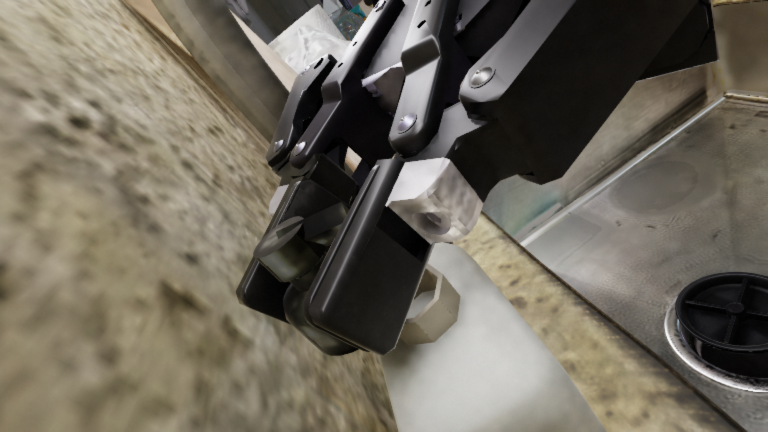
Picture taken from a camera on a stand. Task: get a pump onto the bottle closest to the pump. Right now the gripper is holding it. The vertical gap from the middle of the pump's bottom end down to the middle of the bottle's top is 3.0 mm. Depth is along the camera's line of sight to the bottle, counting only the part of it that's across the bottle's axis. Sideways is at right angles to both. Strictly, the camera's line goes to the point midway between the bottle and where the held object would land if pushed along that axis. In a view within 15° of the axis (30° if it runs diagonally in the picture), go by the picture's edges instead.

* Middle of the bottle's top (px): [409, 293]
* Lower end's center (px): [356, 317]
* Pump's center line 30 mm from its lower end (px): [278, 237]
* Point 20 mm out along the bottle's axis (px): [363, 242]
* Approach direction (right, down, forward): [0.57, 0.69, 0.44]
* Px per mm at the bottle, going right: 3.9
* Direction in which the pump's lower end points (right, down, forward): [0.56, 0.71, 0.43]
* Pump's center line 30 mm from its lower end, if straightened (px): [276, 240]
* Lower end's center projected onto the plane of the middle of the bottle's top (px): [363, 323]
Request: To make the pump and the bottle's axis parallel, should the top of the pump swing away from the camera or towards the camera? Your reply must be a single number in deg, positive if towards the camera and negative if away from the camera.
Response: 0
